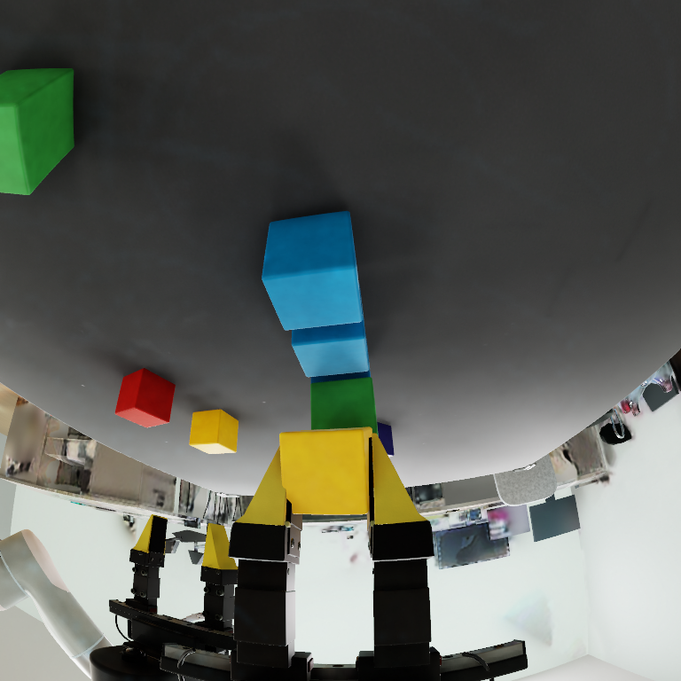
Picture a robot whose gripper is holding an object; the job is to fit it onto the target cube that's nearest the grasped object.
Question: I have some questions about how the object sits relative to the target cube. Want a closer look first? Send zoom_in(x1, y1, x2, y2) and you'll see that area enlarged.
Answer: zoom_in(140, 300, 440, 600)
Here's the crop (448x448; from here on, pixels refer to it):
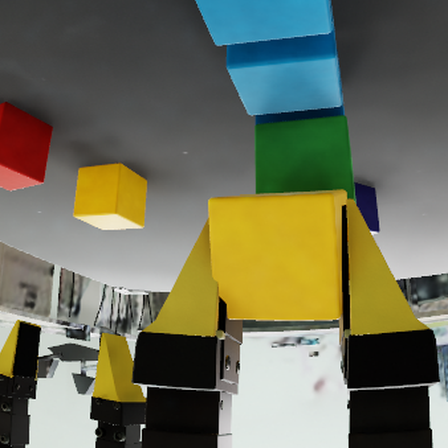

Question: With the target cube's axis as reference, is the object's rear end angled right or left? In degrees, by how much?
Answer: 1° right

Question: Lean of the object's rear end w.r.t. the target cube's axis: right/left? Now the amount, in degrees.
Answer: 1° right

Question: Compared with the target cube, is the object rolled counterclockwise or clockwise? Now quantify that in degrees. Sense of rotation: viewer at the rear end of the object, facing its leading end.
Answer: 5° counterclockwise

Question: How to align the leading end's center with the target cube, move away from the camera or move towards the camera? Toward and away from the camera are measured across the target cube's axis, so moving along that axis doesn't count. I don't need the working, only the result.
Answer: away

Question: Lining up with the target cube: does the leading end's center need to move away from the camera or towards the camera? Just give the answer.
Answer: away

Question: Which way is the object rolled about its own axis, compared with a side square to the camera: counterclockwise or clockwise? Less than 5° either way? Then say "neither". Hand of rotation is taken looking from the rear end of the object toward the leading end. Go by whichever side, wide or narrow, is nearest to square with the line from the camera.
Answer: counterclockwise

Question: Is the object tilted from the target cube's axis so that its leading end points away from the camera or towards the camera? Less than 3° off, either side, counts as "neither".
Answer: towards

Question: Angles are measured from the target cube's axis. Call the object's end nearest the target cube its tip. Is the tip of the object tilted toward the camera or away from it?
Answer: toward

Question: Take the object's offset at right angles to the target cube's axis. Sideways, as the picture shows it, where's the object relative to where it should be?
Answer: Too far left

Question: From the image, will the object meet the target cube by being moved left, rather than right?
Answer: No

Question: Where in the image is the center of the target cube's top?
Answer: (288, 89)

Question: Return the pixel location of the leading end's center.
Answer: (282, 193)

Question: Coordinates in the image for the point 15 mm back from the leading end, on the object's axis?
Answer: (285, 251)

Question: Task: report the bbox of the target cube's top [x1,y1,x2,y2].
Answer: [224, 55, 342, 117]

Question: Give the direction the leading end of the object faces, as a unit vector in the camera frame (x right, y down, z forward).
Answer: [-0.06, -0.97, 0.23]

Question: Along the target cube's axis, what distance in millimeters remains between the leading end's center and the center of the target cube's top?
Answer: 32.7 mm

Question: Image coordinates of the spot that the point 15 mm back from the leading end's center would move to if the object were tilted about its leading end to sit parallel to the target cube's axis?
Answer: (284, 250)

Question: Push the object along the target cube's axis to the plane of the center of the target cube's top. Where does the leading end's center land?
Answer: (278, 84)

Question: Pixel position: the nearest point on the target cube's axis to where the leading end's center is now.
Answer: (292, 197)
